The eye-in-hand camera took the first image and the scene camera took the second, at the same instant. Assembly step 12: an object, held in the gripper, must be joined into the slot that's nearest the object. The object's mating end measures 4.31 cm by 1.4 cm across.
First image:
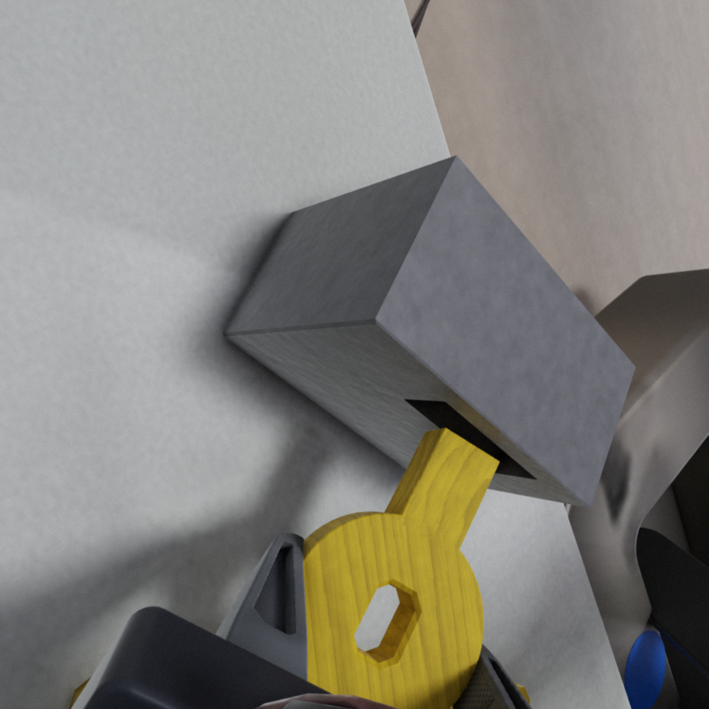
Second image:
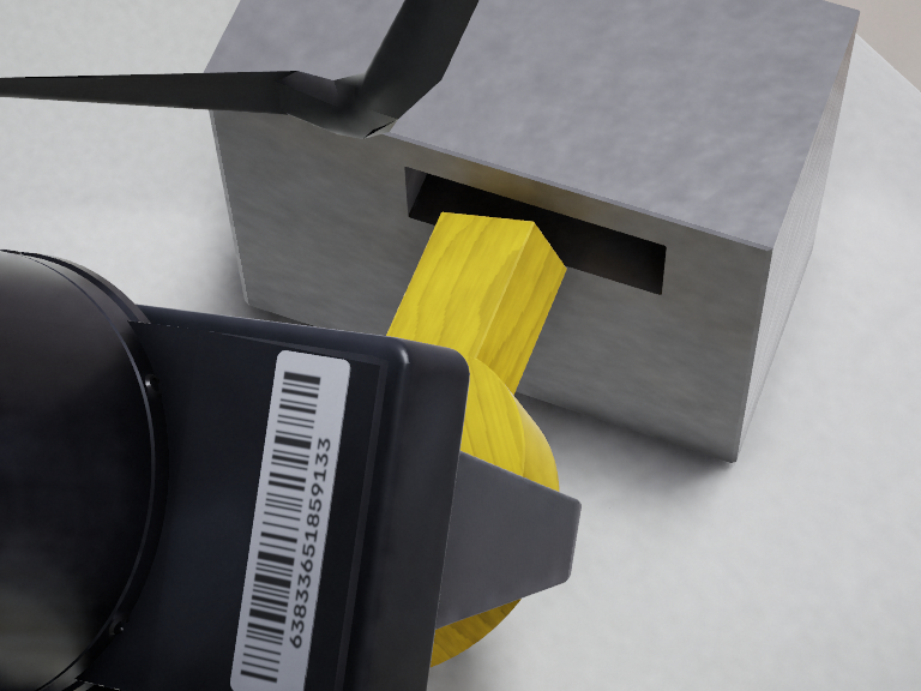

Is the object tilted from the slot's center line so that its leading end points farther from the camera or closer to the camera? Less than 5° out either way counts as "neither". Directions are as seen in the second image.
neither
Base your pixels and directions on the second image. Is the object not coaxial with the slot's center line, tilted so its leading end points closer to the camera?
Yes
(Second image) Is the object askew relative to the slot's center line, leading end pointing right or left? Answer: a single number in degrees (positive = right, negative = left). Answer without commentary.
0
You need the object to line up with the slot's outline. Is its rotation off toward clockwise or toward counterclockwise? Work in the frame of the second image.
It's off toward counterclockwise.
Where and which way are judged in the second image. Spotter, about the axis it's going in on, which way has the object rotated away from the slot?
Counterclockwise
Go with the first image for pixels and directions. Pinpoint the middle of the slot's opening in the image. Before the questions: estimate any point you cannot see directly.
[472, 440]
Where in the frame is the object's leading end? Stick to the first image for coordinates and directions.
[461, 445]
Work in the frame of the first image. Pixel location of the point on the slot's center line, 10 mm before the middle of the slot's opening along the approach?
[459, 472]
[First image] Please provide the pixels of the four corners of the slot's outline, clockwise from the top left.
[403, 399], [445, 401], [537, 479], [495, 473]
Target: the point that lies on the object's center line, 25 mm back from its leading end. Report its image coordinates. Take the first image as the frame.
[421, 528]
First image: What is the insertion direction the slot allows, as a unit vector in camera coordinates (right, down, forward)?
[0.42, -0.84, 0.34]
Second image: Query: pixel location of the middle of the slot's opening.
[533, 231]
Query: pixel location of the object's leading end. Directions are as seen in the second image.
[504, 239]
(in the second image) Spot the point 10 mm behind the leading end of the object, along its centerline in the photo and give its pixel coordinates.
[482, 291]
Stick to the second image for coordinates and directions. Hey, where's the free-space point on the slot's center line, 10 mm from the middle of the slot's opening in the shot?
[513, 280]
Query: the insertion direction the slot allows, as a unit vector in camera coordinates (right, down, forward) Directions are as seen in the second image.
[0.35, -0.82, 0.45]
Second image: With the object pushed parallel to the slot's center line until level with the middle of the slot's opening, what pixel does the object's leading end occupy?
[512, 222]
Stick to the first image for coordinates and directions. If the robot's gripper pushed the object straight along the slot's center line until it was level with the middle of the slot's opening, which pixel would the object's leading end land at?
[466, 434]
